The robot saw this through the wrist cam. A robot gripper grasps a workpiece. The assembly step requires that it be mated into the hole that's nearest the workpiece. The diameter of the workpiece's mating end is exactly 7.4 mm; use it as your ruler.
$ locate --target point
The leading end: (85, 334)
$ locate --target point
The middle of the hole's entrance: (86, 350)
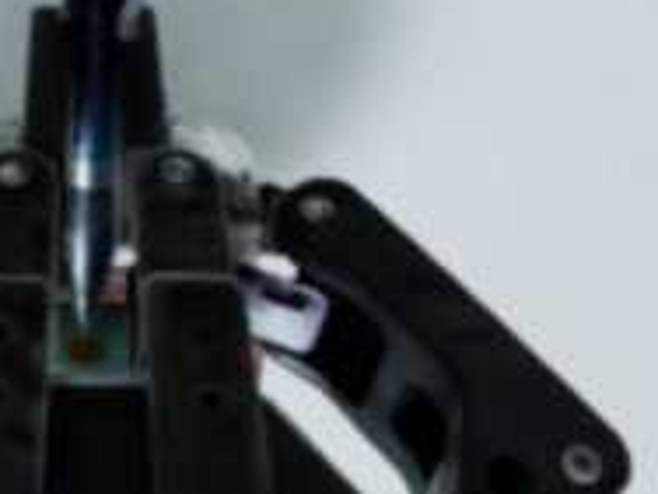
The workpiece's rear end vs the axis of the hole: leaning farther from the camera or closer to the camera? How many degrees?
Closer, 8°
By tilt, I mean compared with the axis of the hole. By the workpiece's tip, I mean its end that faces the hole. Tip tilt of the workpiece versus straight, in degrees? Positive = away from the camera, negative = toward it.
+8°
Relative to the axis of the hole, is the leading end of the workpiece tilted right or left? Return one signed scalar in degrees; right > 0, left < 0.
0
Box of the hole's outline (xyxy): [63, 335, 108, 366]
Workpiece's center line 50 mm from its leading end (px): (91, 147)
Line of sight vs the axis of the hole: 47°
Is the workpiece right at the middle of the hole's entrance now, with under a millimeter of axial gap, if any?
No
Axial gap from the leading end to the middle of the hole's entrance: 4.7 mm
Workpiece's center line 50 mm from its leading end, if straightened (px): (95, 125)
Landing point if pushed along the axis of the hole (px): (84, 351)
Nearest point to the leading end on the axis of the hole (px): (87, 333)
